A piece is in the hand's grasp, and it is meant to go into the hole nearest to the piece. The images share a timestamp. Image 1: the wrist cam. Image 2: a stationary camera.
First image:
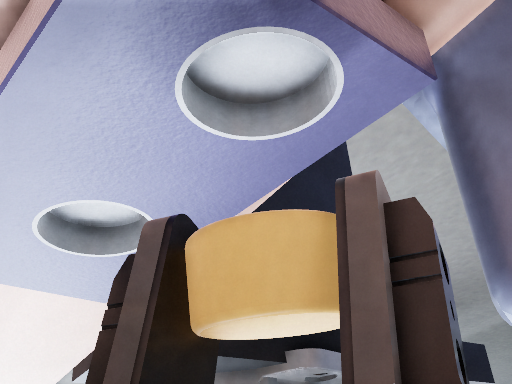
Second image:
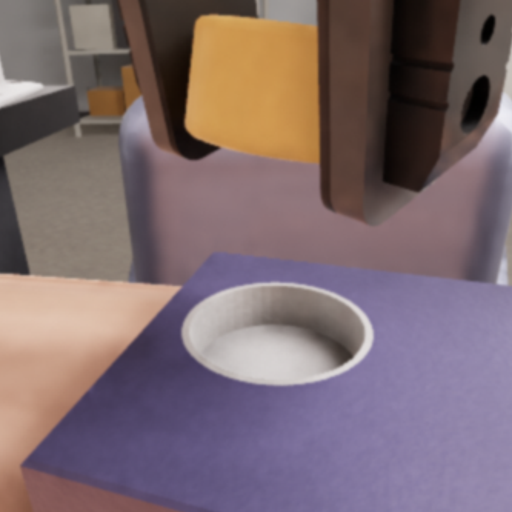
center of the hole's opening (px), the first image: [259, 90]
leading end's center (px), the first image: [270, 236]
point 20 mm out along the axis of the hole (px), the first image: [267, 170]
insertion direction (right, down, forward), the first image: [-0.07, -0.85, 0.51]
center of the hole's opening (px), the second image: [276, 326]
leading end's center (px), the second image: [282, 144]
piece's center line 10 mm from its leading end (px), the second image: [293, 76]
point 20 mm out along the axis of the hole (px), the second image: [276, 225]
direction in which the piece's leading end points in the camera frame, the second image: [-0.13, 0.91, 0.40]
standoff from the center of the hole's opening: 33.7 mm
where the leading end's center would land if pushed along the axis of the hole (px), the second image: [280, 326]
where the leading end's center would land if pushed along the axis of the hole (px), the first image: [256, 92]
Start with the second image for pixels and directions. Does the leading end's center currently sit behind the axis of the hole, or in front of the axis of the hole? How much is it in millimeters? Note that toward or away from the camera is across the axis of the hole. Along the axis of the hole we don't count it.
0.3 mm in front
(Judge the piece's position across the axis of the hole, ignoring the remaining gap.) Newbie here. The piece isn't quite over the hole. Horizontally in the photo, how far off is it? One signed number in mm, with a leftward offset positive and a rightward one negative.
-0.8 mm
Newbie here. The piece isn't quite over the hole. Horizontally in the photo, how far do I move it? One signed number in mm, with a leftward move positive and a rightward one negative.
+0.8 mm
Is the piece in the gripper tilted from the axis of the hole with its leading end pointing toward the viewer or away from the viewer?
toward
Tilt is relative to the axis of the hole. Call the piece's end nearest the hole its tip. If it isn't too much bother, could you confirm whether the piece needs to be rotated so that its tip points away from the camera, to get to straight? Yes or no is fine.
Yes
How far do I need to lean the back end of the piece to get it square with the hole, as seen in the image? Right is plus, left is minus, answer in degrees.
-9°
